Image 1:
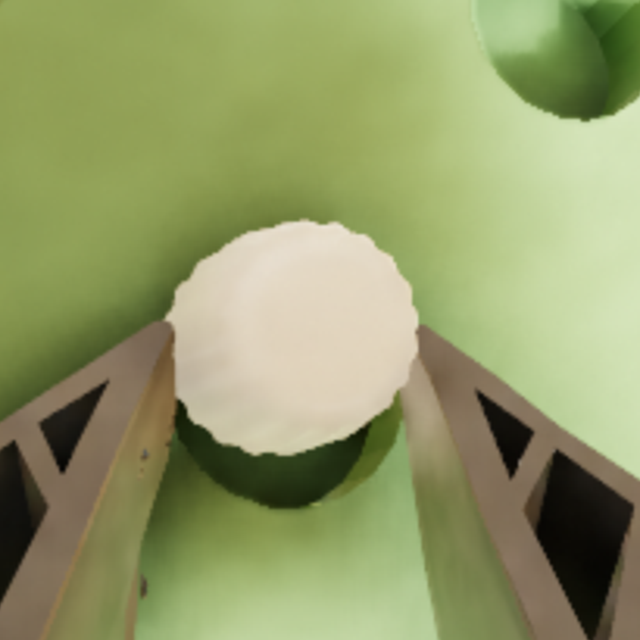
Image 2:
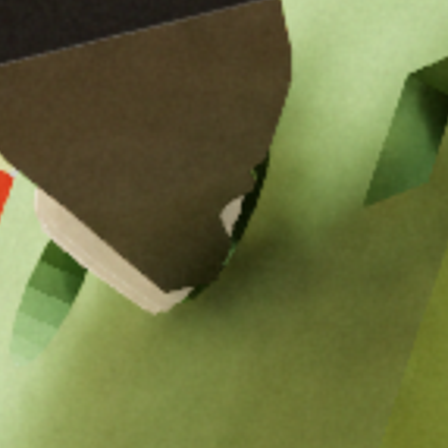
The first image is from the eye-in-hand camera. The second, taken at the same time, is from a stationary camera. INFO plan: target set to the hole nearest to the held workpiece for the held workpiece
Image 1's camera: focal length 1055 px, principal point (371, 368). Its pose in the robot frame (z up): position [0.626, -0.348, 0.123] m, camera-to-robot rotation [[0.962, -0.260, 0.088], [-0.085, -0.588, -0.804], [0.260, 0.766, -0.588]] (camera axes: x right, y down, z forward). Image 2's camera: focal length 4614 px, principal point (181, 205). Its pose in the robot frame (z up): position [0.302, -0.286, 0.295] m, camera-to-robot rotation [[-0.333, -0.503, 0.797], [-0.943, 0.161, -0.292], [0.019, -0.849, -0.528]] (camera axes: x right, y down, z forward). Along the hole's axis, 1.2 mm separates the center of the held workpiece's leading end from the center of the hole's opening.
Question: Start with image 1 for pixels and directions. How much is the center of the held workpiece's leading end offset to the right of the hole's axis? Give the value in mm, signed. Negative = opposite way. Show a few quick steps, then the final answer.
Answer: Leading end at (273, 345), hole at (290, 385)
Gap along the axis ≈ 1.2 mm
Pushed straight in, it lands at (269, 349)
Its miss has a component of 21.4 px left
Scale that way ≈ 13.71 px/mm
Offset = 21.4 / 13.71 = 1.6 mm
So: -1.6
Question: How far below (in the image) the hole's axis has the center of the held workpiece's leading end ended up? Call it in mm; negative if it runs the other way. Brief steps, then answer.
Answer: Leading end at (273, 345), hole at (290, 385)
Gap along the axis ≈ 1.2 mm
Pushed straight in, it lands at (269, 349)
Its miss has a component of 35.0 px toward the top of the picture
Scale that way ≈ 13.72 px/mm
Offset = 35.0 / 13.72 = 2.6 mm
So: -2.6
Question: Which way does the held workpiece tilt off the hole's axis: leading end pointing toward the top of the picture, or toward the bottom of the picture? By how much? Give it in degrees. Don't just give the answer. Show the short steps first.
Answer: Leading end at (273, 345)
10 mm back along its center line: (309, 331)
If it were straight, that would be at (308, 313)
The difference has a component of 17.8 px toward the bottom of the picture
At about 15.81 px/mm, that's 17.8 / 15.81 = 1.1 mm
Its tail end leans asin(1.1 / 10) = 6° that way, so its leading end points toward the top of the picture
So: up, 6°
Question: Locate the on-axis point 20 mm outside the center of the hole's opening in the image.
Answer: (376, 323)
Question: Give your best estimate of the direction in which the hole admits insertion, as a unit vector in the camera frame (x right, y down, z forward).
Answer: [-0.30, 0.18, 0.94]
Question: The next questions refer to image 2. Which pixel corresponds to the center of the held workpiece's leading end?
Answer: (193, 236)
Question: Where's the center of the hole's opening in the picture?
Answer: (219, 212)
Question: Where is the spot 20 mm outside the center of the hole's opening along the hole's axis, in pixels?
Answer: (23, 117)
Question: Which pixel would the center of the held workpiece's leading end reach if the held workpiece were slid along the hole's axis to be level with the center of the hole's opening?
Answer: (204, 242)
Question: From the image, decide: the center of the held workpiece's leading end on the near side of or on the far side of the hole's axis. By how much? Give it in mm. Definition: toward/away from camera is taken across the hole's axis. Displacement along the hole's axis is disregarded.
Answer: far side, 0.2 mm
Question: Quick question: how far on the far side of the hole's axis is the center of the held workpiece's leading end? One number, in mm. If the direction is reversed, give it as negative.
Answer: +0.2
